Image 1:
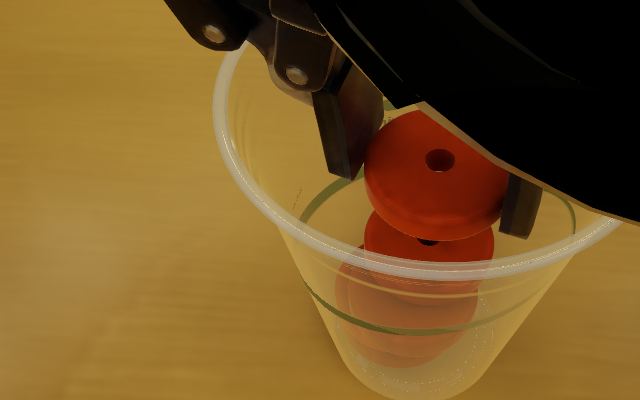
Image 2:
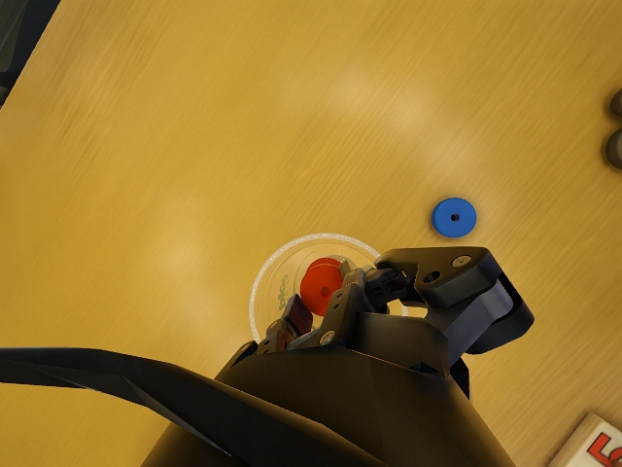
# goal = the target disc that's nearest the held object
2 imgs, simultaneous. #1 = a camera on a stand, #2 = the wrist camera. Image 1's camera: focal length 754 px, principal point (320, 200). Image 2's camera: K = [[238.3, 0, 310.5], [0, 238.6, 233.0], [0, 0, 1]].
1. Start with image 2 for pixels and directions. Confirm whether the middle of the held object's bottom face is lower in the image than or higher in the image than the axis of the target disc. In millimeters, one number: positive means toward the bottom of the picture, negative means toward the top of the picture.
1
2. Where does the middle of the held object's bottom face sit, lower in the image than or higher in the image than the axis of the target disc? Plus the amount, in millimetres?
Lower, 1 mm
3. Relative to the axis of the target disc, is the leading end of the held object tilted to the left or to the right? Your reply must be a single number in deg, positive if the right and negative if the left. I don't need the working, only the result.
0
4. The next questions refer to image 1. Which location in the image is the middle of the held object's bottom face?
(437, 182)
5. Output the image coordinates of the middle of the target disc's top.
(429, 234)
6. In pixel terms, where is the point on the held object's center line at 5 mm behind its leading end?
(439, 170)
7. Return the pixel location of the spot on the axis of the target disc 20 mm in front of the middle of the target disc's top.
(433, 192)
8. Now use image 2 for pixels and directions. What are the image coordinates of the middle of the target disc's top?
(326, 279)
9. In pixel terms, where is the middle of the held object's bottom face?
(326, 288)
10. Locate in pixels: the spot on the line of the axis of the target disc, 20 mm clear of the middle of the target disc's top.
(323, 284)
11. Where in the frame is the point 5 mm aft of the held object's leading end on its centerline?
(325, 290)
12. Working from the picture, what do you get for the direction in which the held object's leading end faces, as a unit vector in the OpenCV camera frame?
[0.15, -0.01, 0.99]
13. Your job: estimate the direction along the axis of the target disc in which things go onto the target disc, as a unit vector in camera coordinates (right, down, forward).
[0.16, 0.01, 0.99]
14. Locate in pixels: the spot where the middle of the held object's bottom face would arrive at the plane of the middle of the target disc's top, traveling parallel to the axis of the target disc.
(329, 281)
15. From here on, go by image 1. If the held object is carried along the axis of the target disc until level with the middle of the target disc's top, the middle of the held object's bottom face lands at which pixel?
(430, 244)
